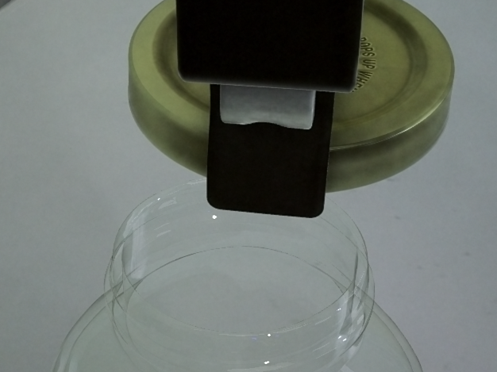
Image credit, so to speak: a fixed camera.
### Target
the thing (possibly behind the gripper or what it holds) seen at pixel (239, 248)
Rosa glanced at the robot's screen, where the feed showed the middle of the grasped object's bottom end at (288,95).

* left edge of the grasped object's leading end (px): (128,88)
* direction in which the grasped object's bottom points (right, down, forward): [-0.01, 0.80, 0.61]
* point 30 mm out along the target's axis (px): (241,139)
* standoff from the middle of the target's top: 42.1 mm
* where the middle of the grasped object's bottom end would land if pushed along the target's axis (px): (281,251)
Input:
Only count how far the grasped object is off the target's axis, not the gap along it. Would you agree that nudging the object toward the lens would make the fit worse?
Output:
Yes
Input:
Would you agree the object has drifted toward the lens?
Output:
Yes
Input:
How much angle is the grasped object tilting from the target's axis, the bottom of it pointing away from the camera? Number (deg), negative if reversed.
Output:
1
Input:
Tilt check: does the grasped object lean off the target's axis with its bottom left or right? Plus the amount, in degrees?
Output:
1° left
